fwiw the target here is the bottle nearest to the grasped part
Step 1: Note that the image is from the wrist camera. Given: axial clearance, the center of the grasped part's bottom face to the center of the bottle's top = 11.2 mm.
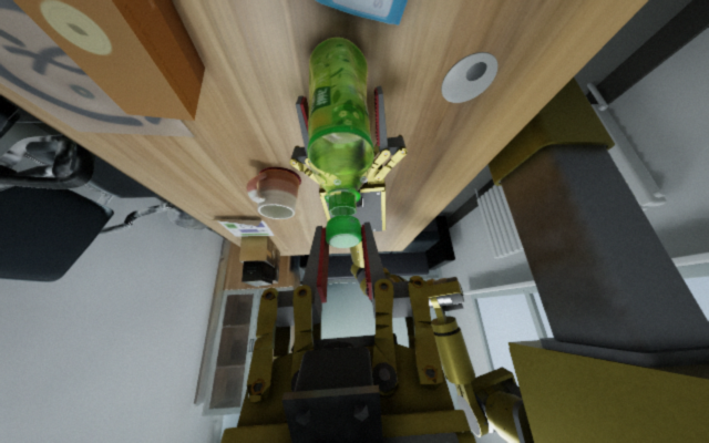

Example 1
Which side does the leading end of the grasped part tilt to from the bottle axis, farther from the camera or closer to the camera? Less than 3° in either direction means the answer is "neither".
Farther

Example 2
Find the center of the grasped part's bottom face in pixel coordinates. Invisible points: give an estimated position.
(343, 223)

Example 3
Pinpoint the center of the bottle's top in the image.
(343, 211)

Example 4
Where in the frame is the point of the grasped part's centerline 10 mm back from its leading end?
(343, 234)

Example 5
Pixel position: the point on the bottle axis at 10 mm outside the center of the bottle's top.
(343, 222)

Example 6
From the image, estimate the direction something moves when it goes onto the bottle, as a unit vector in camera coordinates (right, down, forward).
[-0.05, -0.93, 0.37]

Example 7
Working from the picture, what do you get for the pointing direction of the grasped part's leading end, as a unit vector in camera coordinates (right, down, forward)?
[-0.06, -0.86, 0.51]

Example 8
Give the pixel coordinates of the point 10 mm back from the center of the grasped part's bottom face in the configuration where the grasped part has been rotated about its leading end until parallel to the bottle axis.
(343, 234)

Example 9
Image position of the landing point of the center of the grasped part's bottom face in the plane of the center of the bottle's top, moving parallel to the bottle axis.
(343, 211)

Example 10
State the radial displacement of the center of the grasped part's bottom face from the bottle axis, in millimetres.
0.4
